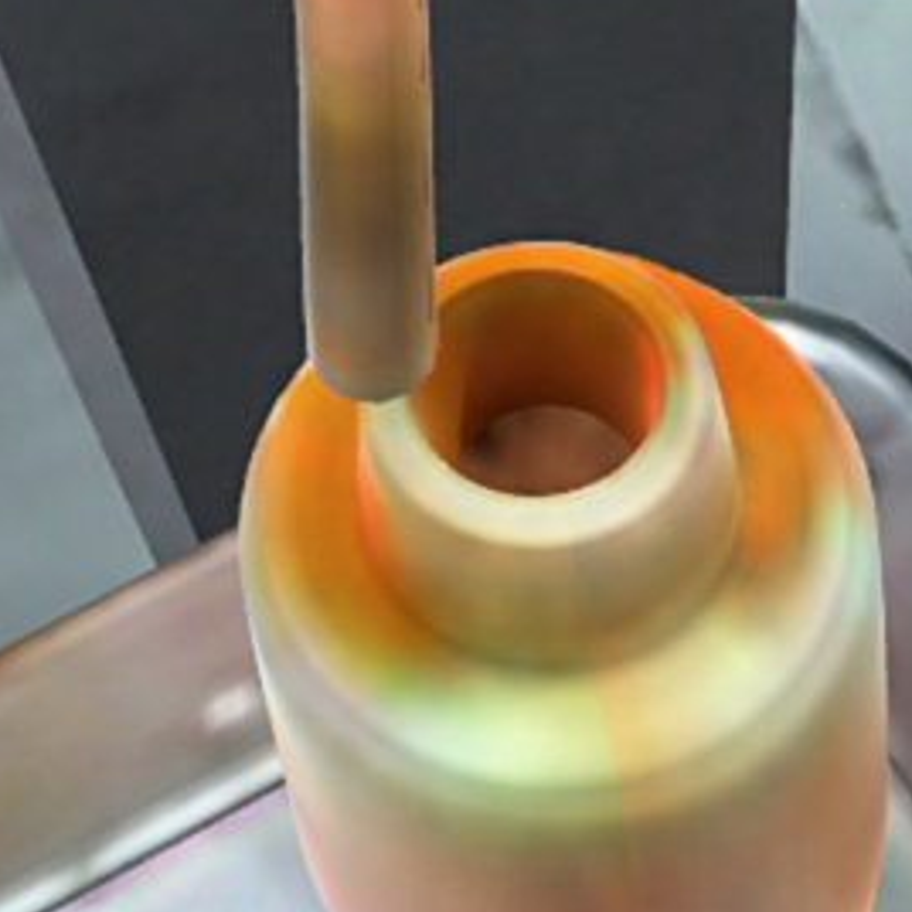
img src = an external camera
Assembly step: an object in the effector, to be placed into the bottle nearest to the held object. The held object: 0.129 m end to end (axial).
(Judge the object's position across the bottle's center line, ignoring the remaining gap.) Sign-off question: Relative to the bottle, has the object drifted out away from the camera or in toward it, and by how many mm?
In toward the camera, 3.7 mm
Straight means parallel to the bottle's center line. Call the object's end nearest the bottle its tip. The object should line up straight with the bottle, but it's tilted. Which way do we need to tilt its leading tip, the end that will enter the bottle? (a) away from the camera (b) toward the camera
a
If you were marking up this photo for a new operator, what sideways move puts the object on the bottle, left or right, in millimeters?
Right, 8.4 mm
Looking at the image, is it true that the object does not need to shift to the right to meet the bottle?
No
